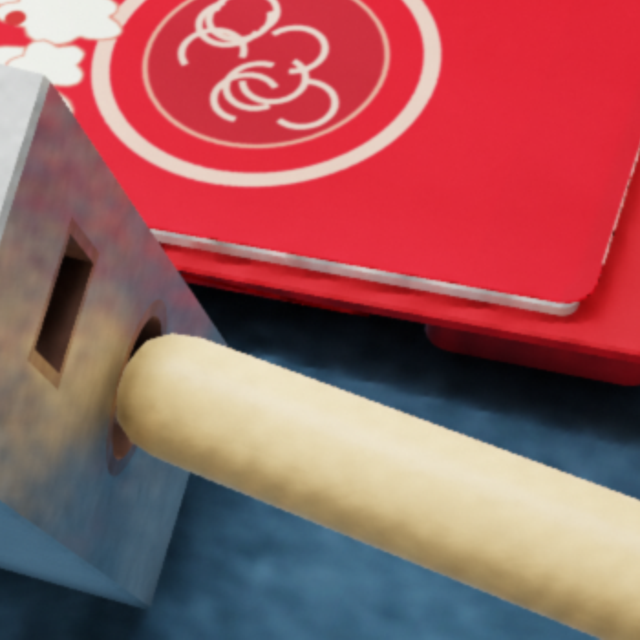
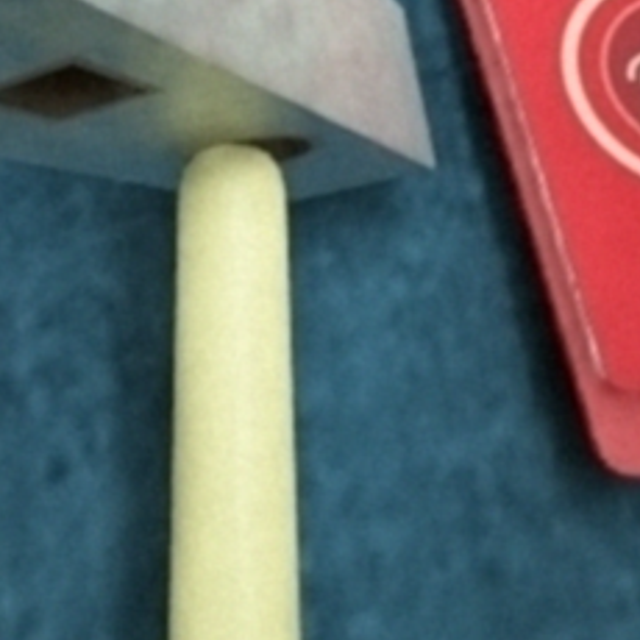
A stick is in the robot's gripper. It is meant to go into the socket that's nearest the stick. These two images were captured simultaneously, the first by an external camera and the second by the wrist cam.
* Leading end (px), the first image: (126, 377)
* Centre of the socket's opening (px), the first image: (137, 387)
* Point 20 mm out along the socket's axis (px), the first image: (318, 436)
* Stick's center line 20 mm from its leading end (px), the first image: (302, 446)
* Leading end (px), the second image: (231, 147)
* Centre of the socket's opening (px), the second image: (256, 153)
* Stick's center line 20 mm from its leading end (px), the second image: (232, 308)
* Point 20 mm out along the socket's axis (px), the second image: (279, 304)
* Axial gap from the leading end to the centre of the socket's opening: 0.1 mm
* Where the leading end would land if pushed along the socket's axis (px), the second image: (231, 147)
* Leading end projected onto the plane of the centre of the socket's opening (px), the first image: (125, 377)
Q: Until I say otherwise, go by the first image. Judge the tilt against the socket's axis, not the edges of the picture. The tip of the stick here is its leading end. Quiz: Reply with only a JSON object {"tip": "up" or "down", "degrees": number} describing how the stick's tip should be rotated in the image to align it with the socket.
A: {"tip": "down", "degrees": 6}
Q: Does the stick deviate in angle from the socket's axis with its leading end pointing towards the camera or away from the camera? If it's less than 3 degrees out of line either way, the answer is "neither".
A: Away
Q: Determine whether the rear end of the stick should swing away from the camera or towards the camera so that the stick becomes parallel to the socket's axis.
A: Away
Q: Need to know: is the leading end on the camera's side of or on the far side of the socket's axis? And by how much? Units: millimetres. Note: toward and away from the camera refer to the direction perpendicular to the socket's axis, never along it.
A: 6.5 mm to the camera's side
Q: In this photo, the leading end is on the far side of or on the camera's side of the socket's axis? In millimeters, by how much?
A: 6.5 mm to the camera's side
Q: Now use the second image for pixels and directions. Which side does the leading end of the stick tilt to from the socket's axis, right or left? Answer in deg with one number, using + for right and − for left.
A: 7
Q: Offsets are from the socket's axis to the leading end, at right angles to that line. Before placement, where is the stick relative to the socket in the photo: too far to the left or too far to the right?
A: It's too far to the left.
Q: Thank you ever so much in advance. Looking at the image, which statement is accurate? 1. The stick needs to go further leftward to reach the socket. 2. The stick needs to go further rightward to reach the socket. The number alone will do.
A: 2
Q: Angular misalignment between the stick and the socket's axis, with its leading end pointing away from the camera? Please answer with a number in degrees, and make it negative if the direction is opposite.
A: 0
